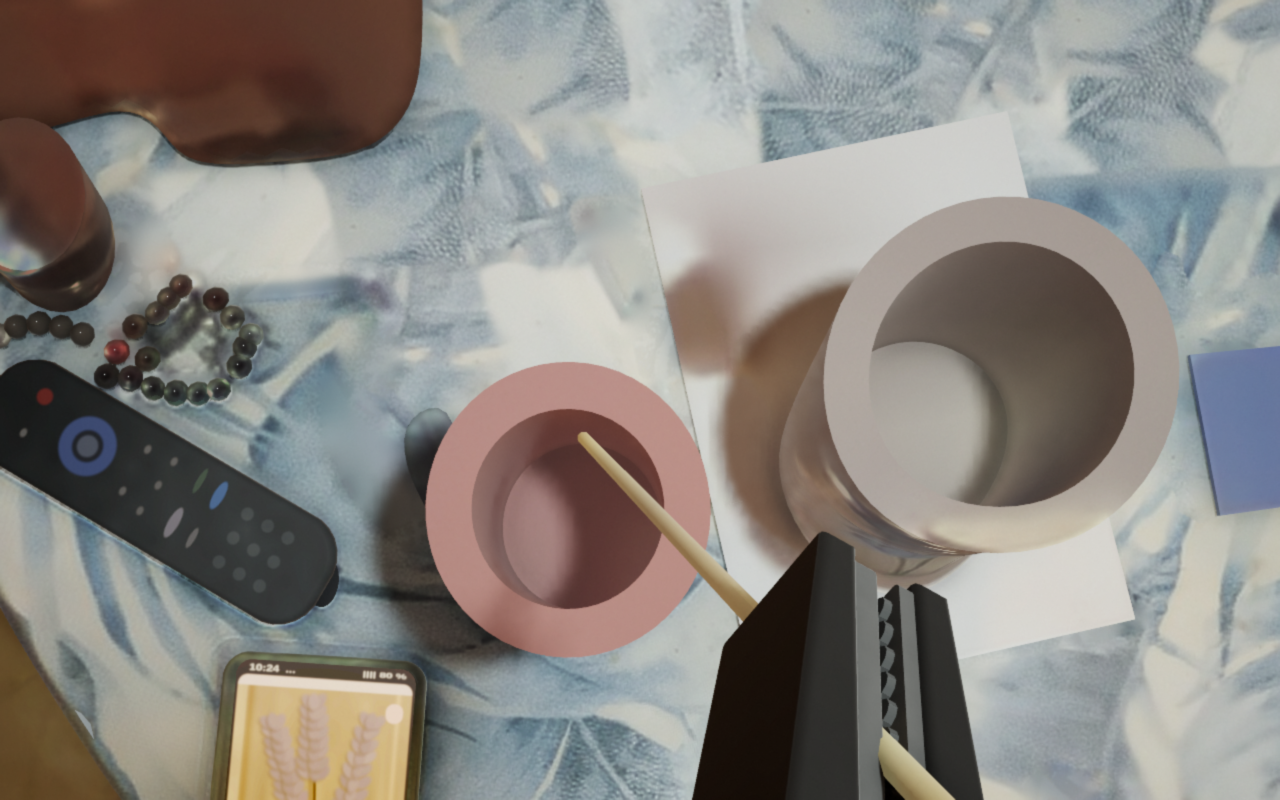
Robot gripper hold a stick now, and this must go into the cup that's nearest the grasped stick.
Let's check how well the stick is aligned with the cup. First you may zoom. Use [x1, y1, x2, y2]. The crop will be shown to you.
[280, 150, 870, 740]
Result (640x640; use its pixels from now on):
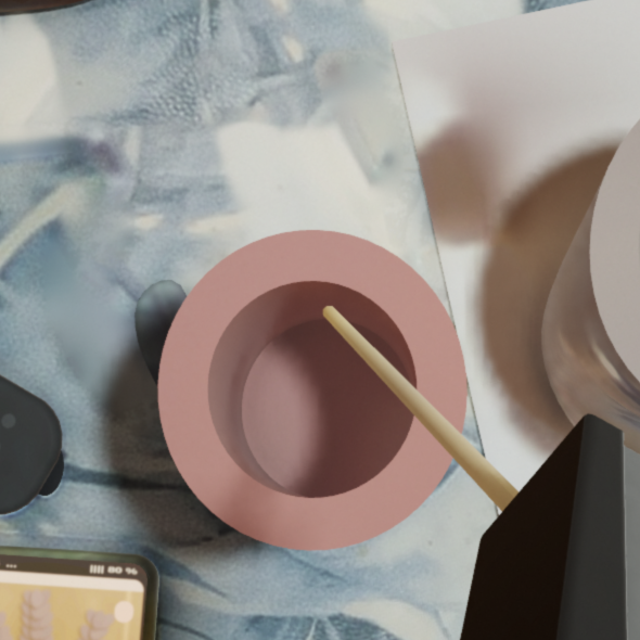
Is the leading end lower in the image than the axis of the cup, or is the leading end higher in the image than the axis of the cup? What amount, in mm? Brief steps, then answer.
Leading end at (329,312), cup at (313,388)
Gap along the axis ≈ 21.9 mm
Pushed straight in, it lands at (333,318)
Its miss has a component of 69.7 px up in the image
Scale that way ≈ 3.96 px/mm
Offset = 69.7 / 3.96 = 17.6 mm
Answer: Higher, 17.6 mm
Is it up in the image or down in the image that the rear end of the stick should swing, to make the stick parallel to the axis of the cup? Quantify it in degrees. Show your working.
Leading end at (329,312)
50 mm back along its center line: (357,341)
If it were straight, that would be at (319,294)
The difference has a component of 46.6 px down in the image
At about 4.78 px/mm, that's 46.6 / 4.78 = 9.7 mm
Its rear end leans asin(9.7 / 50) = 11° that way, so its leading end points up in the image
Answer: Up, 11 deg
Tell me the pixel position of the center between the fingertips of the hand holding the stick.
(599,534)
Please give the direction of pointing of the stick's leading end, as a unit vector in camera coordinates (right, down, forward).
[-0.15, -0.10, 0.98]
